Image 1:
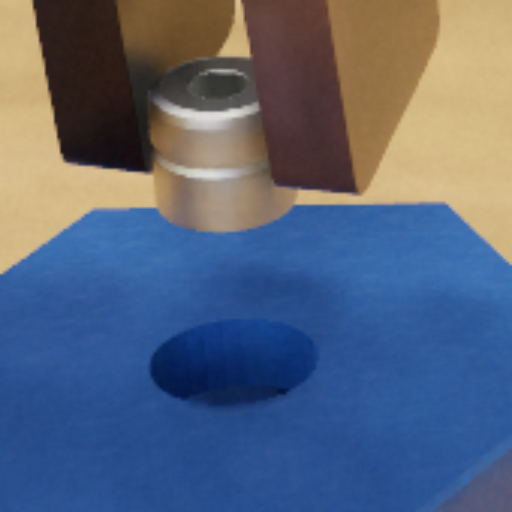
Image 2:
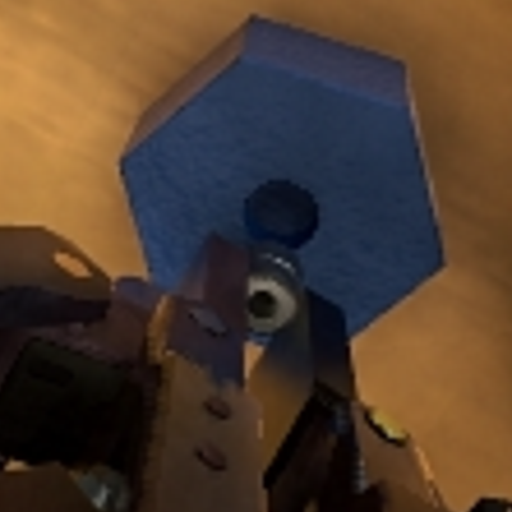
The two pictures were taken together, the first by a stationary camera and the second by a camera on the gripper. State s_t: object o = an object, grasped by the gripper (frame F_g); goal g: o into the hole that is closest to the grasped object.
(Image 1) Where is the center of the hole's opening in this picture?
(233, 361)
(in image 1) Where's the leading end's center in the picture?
(227, 200)
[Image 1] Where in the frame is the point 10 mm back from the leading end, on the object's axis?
(218, 85)
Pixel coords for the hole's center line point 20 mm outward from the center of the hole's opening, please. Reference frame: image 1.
(212, 136)
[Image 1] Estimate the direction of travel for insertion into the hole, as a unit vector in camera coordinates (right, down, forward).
[0.12, 0.86, 0.50]
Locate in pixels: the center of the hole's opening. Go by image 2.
(280, 216)
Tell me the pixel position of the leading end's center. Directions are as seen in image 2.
(268, 270)
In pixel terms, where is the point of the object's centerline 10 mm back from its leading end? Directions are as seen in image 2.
(262, 305)
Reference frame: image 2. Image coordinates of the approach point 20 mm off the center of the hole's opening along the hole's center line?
(271, 277)
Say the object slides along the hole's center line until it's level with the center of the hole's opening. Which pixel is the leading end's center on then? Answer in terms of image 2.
(274, 232)
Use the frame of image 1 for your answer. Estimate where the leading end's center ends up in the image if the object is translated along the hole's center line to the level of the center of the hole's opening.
(240, 339)
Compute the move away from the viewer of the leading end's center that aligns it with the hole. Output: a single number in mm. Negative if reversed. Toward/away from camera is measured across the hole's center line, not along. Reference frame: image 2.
-3.3
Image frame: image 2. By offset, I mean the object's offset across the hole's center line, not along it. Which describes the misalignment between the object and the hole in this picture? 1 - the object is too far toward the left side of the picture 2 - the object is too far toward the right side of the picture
1
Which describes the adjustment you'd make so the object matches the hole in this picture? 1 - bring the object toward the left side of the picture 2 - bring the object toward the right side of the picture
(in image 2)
2
